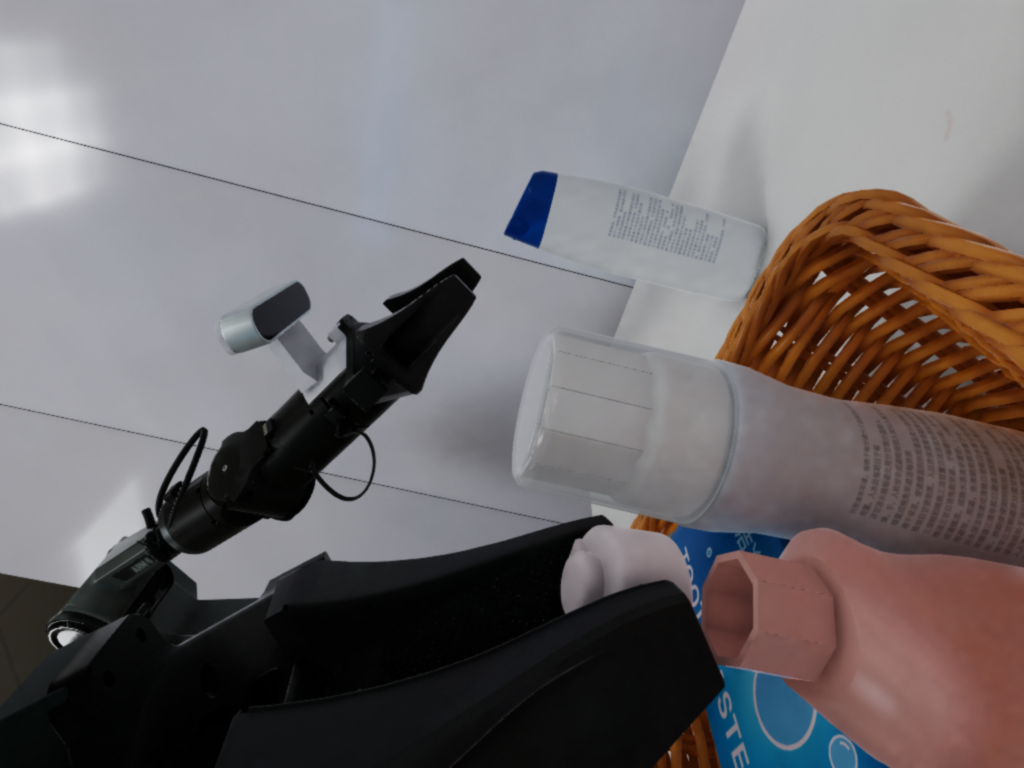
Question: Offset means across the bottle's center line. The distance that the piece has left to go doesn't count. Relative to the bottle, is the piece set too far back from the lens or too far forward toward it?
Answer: Too far back from the lens, 14.3 mm.
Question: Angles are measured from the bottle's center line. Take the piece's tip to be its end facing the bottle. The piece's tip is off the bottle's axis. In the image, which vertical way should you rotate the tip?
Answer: Down
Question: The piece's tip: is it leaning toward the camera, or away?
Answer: away
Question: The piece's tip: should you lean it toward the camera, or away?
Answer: toward
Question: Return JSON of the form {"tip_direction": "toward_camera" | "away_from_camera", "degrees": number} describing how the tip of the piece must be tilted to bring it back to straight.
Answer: {"tip_direction": "toward_camera", "degrees": 7}
